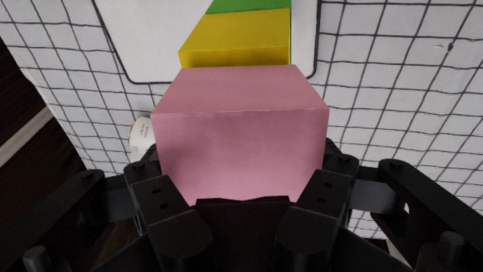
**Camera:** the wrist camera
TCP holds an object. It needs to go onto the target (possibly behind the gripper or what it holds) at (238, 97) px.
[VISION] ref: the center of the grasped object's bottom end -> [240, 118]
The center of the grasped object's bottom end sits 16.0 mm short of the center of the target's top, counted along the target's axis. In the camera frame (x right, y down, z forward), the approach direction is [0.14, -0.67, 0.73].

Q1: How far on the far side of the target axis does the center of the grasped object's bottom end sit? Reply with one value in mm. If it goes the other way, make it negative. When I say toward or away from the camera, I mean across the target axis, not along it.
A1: 4.7
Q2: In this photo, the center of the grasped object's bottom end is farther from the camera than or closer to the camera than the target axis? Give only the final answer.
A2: farther
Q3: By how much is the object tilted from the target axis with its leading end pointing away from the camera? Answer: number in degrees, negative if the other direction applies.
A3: 16
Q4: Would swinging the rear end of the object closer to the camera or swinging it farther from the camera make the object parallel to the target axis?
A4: farther
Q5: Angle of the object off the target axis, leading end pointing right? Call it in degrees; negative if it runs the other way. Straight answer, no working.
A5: -6
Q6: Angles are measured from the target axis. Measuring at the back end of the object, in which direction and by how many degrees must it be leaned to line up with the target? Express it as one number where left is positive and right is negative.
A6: +6°
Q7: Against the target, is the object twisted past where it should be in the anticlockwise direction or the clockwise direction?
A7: clockwise
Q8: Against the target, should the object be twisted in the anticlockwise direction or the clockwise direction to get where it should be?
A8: anticlockwise
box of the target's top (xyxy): [176, 45, 289, 135]
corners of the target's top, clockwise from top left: [176, 51], [289, 45], [289, 135], [200, 135]
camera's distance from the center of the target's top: 19.2 cm
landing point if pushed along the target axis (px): [243, 104]
